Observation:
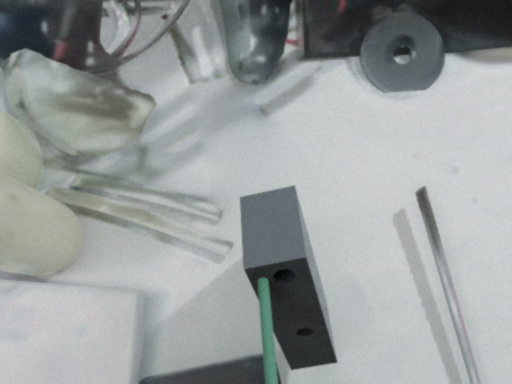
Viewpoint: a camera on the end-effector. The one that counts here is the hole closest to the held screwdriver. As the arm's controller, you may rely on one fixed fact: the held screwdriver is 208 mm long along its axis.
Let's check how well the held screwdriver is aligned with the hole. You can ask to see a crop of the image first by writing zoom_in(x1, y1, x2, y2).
zoom_in(210, 250, 310, 350)
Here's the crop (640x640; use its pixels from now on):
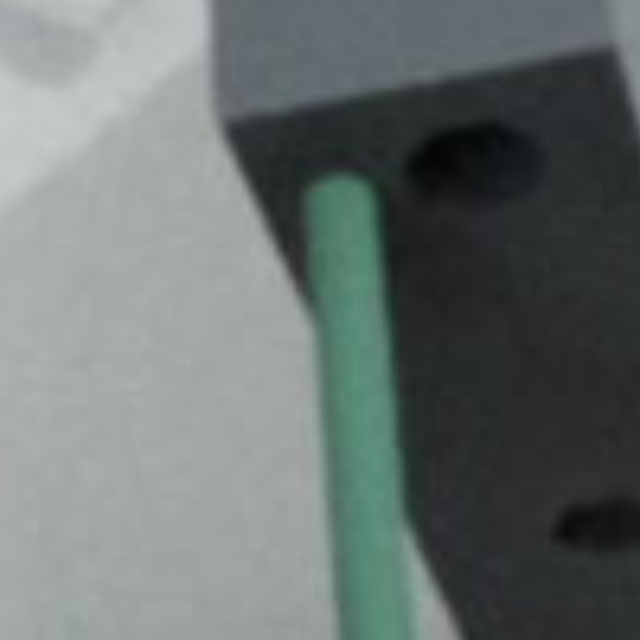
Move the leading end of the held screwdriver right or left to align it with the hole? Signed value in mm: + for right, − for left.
8.9
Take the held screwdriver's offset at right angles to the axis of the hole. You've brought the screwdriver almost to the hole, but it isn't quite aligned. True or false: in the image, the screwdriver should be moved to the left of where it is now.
False
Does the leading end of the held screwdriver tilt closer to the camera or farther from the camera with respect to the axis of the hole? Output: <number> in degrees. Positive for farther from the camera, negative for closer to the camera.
-1
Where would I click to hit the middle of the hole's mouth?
[476, 169]
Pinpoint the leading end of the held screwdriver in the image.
[340, 196]
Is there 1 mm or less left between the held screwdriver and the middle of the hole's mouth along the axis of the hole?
yes
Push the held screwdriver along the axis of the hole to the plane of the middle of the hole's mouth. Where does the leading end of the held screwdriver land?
[339, 188]
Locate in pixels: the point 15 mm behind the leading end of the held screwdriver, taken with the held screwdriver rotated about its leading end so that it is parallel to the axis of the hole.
[357, 402]
